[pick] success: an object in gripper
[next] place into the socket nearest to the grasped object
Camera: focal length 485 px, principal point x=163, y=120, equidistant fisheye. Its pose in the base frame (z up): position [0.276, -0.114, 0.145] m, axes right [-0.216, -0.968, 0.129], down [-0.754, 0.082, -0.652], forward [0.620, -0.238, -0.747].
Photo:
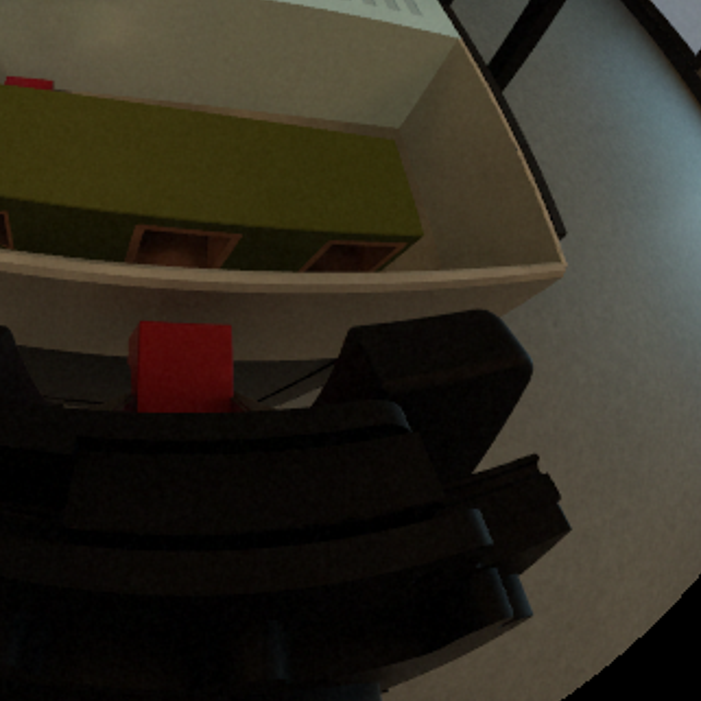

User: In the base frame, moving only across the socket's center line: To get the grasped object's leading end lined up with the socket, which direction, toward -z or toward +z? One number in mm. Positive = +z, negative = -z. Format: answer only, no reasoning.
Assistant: -6.6
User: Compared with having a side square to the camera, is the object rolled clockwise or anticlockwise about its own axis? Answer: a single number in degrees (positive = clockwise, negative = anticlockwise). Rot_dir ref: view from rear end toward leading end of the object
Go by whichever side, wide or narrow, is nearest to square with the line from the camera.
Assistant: 11.9
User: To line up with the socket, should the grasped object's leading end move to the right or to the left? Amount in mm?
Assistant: right, 0.6 mm
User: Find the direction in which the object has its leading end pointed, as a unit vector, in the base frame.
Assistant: [0.97, -0.23, 0.08]
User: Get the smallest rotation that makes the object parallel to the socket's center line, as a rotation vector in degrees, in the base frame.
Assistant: [1, 4, 0]
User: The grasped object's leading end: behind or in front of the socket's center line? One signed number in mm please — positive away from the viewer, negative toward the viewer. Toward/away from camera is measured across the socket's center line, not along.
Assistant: -6.8
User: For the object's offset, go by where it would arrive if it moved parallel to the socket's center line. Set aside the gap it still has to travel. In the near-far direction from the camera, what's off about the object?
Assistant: It's too near the camera.
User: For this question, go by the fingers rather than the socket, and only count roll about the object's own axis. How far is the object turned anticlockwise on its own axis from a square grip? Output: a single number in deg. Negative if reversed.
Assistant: -12.8
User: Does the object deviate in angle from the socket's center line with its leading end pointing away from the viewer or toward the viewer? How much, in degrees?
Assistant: toward, 4.5°
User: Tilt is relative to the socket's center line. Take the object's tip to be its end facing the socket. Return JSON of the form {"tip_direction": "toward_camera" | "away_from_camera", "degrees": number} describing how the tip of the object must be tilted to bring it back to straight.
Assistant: {"tip_direction": "away_from_camera", "degrees": 4.5}
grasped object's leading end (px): x=177, y=331
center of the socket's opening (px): x=179, y=252
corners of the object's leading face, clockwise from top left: x=139, y=319, x=232, y=323, x=208, y=340, x=128, y=336
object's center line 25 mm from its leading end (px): x=176, y=405
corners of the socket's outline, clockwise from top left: x=144, y=229, x=231, y=237, x=208, y=271, x=132, y=264
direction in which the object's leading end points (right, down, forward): [0.02, -0.80, 0.60]
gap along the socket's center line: 32.5 mm
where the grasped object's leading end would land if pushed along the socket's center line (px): x=177, y=244
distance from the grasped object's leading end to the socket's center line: 6.8 mm
